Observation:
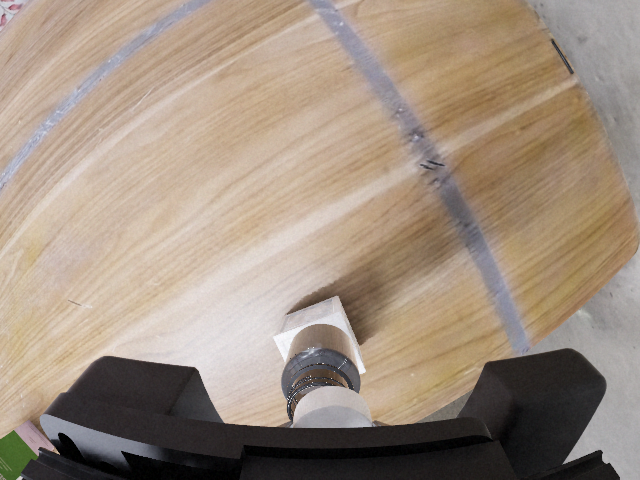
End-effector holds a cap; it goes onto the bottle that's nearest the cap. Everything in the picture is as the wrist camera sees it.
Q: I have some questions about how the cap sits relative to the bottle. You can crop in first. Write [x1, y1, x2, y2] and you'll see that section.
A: [240, 330, 390, 480]
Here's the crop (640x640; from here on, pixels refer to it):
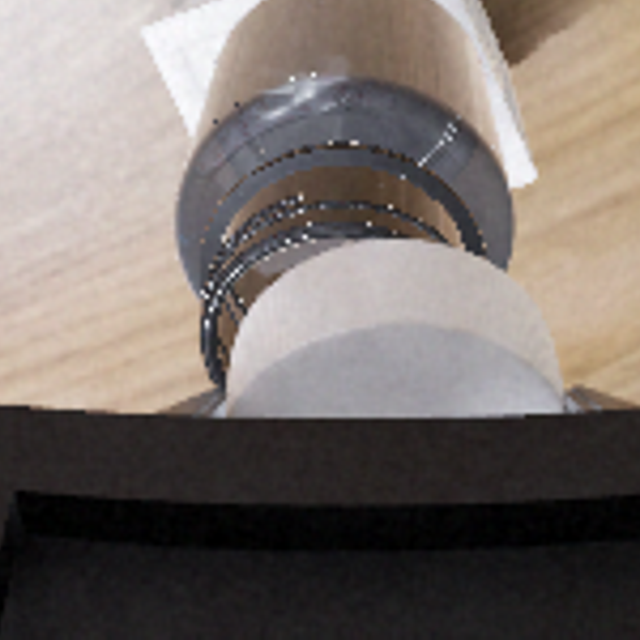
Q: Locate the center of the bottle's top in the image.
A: (340, 346)
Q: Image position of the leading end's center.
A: (393, 376)
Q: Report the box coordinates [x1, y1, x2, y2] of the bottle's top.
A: [199, 225, 482, 455]
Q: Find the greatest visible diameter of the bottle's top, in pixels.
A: 284
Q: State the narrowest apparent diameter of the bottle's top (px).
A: 229
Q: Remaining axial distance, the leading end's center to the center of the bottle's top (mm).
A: 4.2 mm
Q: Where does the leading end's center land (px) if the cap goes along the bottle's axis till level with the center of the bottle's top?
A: (392, 357)
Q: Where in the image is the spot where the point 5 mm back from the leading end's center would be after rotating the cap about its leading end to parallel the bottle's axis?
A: (394, 400)
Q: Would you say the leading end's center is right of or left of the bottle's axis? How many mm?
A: 6.2 mm right
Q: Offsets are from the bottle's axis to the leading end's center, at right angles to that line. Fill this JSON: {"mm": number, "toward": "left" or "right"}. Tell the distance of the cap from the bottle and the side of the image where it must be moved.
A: {"mm": 6.2, "toward": "left"}
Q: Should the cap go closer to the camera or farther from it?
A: Closer
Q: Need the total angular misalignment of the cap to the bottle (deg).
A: 1
